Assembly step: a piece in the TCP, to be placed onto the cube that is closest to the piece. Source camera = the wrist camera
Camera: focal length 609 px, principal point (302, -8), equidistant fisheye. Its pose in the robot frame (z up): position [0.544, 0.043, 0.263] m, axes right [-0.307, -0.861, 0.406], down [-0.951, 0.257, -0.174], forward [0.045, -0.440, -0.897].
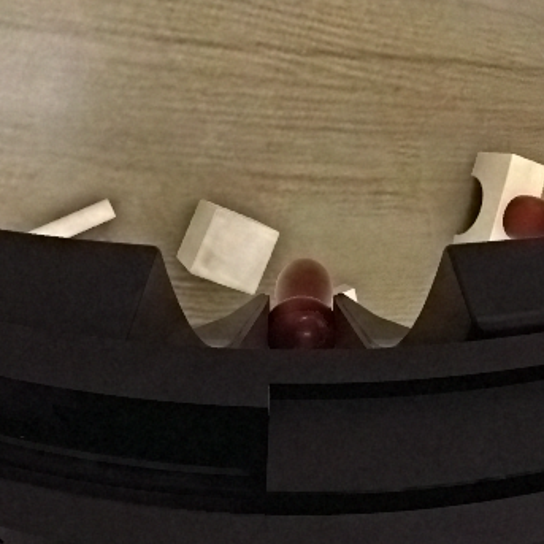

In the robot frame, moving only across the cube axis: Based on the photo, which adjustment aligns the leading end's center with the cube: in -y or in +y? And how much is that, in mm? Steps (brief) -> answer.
Move right ≈ -12.6 mm, along [-0.34, -0.94, 0.00]
Move down in the image ≈ -2.8 mm, along [-0.94, 0.34, 0.00]
y: -12.6 × -0.94 + -2.8 × 0.34 = 10.9 mm
Answer: +y, 10.9 mm
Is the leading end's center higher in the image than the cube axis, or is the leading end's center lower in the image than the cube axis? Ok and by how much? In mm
Lower, 2.8 mm
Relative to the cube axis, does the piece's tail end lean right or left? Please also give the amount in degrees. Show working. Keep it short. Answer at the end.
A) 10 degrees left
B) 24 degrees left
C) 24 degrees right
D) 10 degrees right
Leading end at (304, 281)
50 mm back along its center line: (303, 319)
If it were straight, that would be at (377, 323)
The difference has a component of 67.4 px left
At about 3.26 px/mm, that's 67.4 / 3.26 = 20.7 mm
Its tail end leans asin(20.7 / 50) = 24° that way, so its leading end points right
Answer: B
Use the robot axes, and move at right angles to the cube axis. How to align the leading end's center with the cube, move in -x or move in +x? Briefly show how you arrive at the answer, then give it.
Move right ≈ -12.6 mm, along [-0.34, -0.94, 0.00]
Move down in the image ≈ -2.8 mm, along [-0.94, 0.34, 0.00]
x: -12.6 × -0.34 + -2.8 × -0.94 = 6.9 mm
Answer: +x
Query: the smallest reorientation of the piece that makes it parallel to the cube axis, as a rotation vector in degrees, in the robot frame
[22, -12, 0]
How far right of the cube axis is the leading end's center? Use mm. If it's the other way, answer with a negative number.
12.6
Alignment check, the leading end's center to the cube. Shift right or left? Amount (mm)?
Left, 12.6 mm
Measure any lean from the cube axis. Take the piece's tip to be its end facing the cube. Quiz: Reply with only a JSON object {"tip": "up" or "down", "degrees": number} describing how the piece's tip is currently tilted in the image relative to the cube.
{"tip": "down", "degrees": 4}
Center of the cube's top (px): (236, 253)
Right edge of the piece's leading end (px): (329, 280)
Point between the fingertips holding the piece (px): (298, 305)
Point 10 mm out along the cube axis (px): (244, 259)
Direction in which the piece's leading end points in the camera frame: [0.01, 0.26, 0.97]
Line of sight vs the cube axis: 22 degrees
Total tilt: 25 degrees
